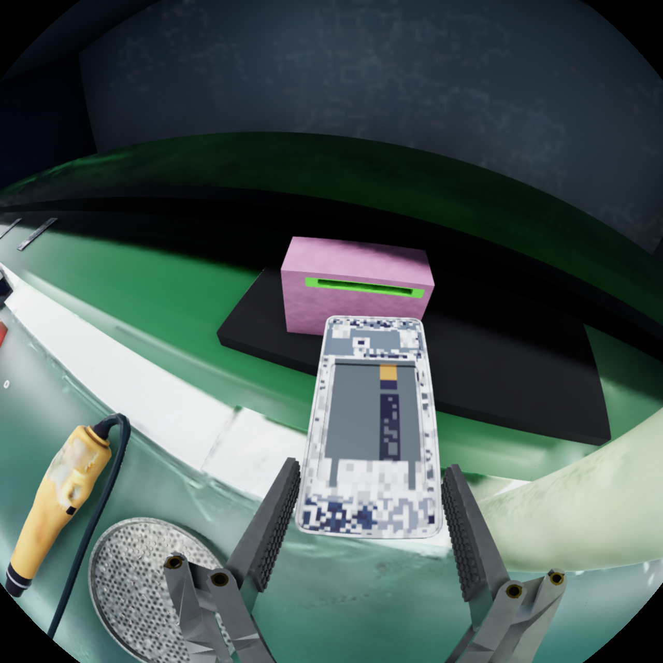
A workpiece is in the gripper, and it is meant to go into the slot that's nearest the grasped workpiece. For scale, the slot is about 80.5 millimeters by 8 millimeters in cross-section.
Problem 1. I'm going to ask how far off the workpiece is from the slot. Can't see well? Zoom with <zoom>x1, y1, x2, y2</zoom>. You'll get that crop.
<zoom>230, 230, 580, 580</zoom>
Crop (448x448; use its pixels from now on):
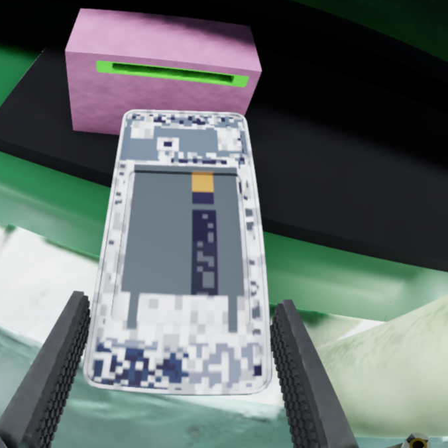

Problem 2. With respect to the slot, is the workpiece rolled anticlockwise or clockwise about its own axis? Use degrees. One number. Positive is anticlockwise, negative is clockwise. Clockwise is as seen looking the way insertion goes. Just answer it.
6

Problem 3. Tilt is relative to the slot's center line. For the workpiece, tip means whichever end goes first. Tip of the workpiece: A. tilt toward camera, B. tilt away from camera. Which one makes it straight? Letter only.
A

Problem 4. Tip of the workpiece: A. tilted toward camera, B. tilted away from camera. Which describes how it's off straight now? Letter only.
B

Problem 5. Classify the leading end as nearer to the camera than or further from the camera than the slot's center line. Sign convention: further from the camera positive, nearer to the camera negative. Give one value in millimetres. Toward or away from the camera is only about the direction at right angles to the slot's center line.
18.7

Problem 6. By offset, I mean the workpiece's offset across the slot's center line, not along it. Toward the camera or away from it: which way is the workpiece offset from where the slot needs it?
Away
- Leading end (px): (185,114)
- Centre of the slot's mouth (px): (173,73)
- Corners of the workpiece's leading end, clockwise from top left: (129,108), (240,112), (238,119), (130,116)
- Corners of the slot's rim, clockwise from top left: (112,62), (234,75), (231,84), (111,72)
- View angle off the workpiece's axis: 43 deg
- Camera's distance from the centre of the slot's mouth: 24.0 cm
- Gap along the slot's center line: 18.8 mm
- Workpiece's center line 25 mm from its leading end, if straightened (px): (185,144)
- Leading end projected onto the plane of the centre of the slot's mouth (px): (184,94)
